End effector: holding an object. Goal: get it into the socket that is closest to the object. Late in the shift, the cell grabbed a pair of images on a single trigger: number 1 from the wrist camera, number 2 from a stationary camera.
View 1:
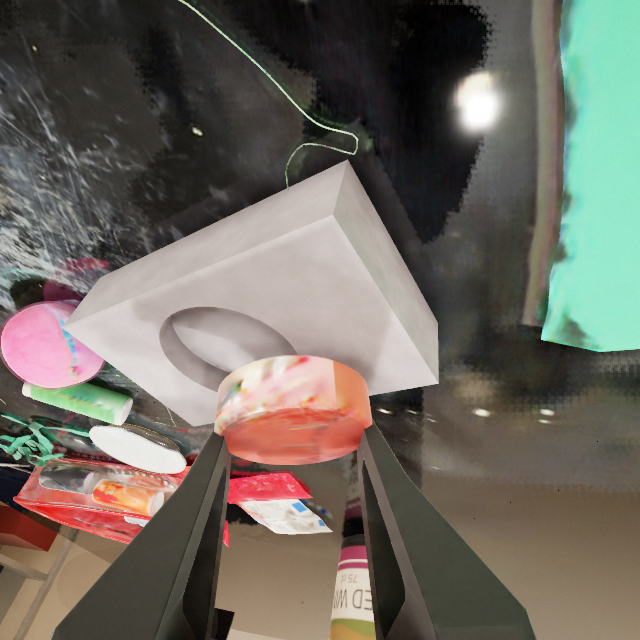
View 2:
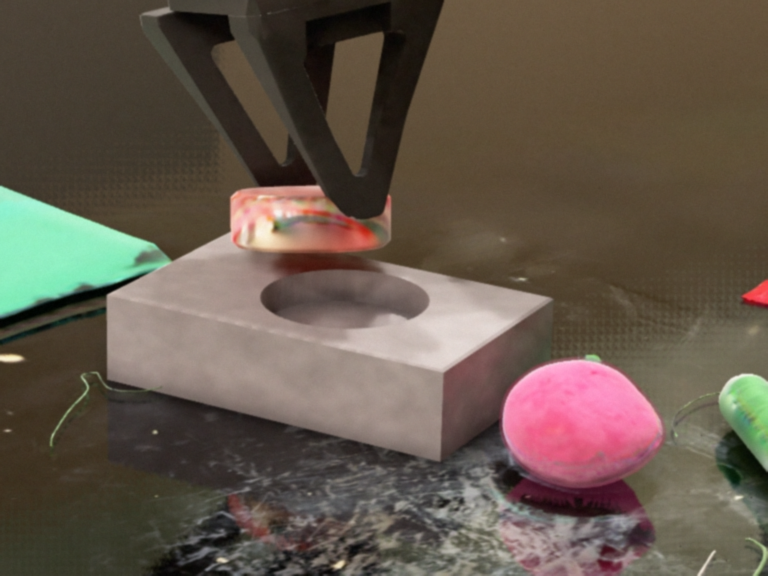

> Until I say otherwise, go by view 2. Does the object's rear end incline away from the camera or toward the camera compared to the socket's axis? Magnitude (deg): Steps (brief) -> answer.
Leading end at (310, 245)
10 mm back along its center line: (310, 215)
If it were straight, that would be at (311, 217)
The difference has a component of 2.3 px away from the camera
At about 0.98 px/mm, that's 2.3 / 0.98 = 2.3 mm
Its rear end leans asin(2.3 / 10) = 13° that way, so its leading end points toward the camera
Answer: Away, 13°
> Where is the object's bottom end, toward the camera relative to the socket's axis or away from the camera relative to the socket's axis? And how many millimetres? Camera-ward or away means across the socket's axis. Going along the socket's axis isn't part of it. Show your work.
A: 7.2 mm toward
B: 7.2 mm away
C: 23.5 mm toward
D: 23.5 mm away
View 2: leading end at (310, 245), socket at (344, 298)
View 1: leading end at (293, 391), socket at (230, 358)
Let g be the gap along the axis, d the offset away from view 2's camera, and s the offset to the right in view 2
s ≈ -11.4 mm
In view 2 it looks 16.9 mm out along the axis: 0.94 g + 0.35 d = 16.9
In view 1 it looks 24.9 mm across the axis (right is positive): 0.99 d - 0.14 s = 24.9
Solving: g = 9.2 mm, d = 23.5 mm
Answer: D
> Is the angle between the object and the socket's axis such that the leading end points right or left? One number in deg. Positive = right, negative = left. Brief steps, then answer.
Leading end at (310, 245)
10 mm back along its center line: (310, 215)
If it were straight, that would be at (311, 217)
The difference has a component of 0.7 px left
At about 3.06 px/mm, that's 0.7 / 3.06 = 0.2 mm
Its rear end leans asin(0.2 / 10) = 1° that way, so its leading end points right
Answer: 1
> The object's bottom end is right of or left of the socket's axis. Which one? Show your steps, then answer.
Leading end at (310, 245), socket at (344, 298)
Gap along the axis ≈ 9.3 mm
Pushed straight in, it lands at (310, 272)
Its miss has a component of 35.1 px left
Scale that way ≈ 3.08 px/mm
Offset = 35.1 / 3.08 = 11.4 mm
Answer: Left
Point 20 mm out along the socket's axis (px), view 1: (212, 403)
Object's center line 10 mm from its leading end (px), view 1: (294, 417)
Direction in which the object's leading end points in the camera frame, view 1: [-0.05, -0.80, 0.60]
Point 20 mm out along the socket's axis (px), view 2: (346, 239)
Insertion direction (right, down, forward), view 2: [-0.03, 0.94, 0.34]
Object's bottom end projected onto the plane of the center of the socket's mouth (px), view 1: (299, 370)
